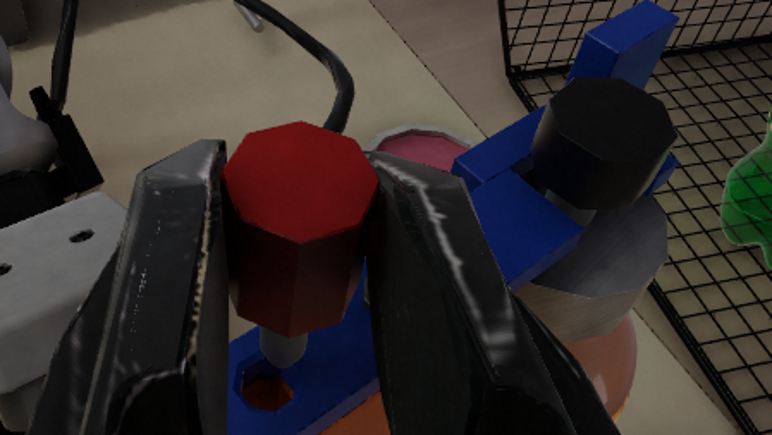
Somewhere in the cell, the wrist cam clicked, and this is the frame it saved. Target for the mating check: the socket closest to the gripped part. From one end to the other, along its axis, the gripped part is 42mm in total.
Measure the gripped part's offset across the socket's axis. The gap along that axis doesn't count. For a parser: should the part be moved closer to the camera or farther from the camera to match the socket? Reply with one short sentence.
It should be moved closer to the camera.
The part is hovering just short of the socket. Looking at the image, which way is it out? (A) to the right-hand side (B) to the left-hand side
A
